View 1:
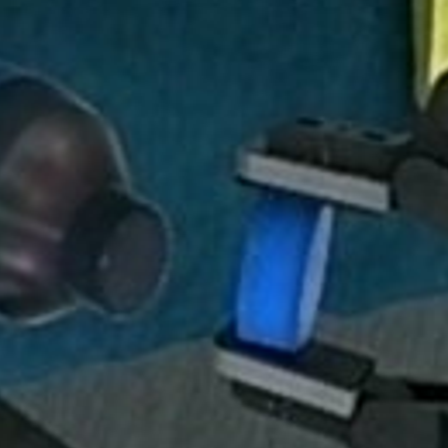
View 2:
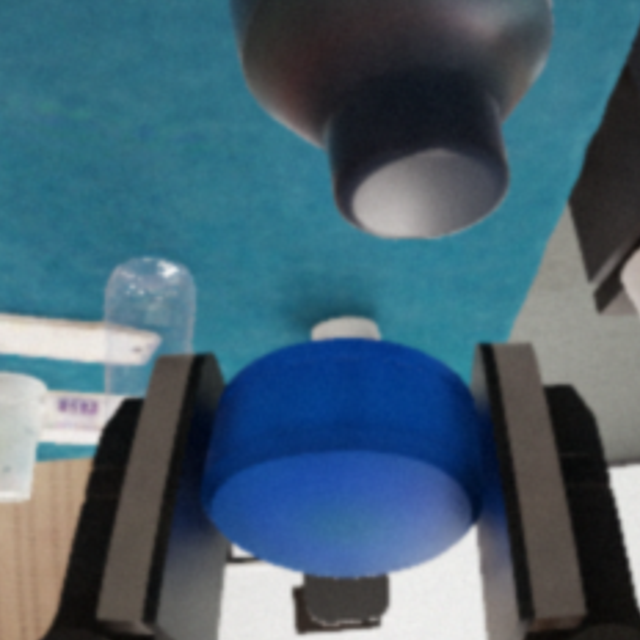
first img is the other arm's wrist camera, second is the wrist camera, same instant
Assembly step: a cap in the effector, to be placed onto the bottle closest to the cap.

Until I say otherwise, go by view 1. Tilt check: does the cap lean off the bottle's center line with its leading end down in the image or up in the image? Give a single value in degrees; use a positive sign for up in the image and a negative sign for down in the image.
-12

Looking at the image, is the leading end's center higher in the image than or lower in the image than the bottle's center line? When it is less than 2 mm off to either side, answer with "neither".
higher

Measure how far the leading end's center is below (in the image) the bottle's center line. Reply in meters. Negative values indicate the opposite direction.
-0.0143

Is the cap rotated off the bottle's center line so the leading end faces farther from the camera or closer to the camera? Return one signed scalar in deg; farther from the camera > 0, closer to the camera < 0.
-22

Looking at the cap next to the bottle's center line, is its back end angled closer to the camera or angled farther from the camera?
farther
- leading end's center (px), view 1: (257, 258)
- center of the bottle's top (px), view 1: (137, 264)
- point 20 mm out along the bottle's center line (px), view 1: (193, 297)
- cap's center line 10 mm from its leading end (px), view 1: (296, 268)
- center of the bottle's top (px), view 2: (423, 200)
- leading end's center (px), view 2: (346, 426)
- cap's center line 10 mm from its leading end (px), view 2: (345, 489)
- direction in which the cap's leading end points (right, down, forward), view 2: [-0.02, -0.77, 0.64]
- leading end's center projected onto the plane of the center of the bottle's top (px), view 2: (328, 202)
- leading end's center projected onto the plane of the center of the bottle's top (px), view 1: (152, 203)

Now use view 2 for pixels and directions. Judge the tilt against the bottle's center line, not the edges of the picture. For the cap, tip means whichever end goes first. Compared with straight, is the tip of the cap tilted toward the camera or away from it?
The tip is tilted 25° away from the camera.

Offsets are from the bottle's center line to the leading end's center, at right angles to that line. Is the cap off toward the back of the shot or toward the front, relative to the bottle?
Toward the front

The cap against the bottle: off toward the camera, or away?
toward the camera
